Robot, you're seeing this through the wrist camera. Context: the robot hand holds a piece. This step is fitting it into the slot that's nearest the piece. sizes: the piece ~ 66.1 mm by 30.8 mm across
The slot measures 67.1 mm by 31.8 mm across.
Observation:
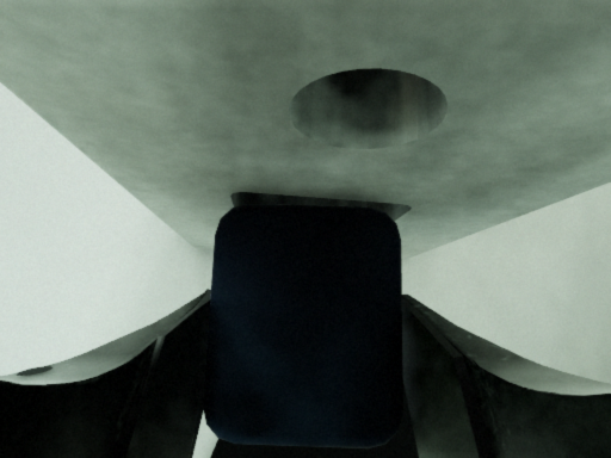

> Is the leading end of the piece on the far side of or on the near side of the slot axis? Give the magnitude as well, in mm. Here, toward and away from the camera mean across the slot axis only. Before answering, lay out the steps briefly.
Leading end at (308, 210), slot at (318, 209)
Gap along the axis ≈ 1.6 mm
Pushed straight in, it lands at (308, 206)
Its miss has a component of 2.6 px to the near side
Scale that way ≈ 0.69 px/mm
Offset = 2.6 / 0.69 = 3.8 mm
Final answer: Near side, 3.8 mm
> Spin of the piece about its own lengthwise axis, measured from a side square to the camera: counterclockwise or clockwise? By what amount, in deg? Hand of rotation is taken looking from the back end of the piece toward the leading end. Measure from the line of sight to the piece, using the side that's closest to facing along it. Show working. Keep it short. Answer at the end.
Across its leading end, its midline runs from (239, 208) to (378, 212)
Square to the camera, that would run from (239, 208) to (378, 212)
So it's rolled about 0°
Final answer: 0 degrees
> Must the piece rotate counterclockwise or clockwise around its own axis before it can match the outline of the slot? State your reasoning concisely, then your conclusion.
Across its leading end, its midline runs from (239, 208) to (378, 212)
Matched to the slot, that would run from (238, 207) to (376, 214)
So it's rolled about 6° counterclockwise
Final answer: Clockwise
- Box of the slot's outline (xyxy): [228, 190, 416, 224]
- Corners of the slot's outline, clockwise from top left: (228, 190), (416, 205), (389, 224), (236, 213)
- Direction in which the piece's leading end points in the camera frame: [0.03, -0.99, 0.17]
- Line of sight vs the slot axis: 75 degrees
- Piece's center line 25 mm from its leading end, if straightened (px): (305, 276)
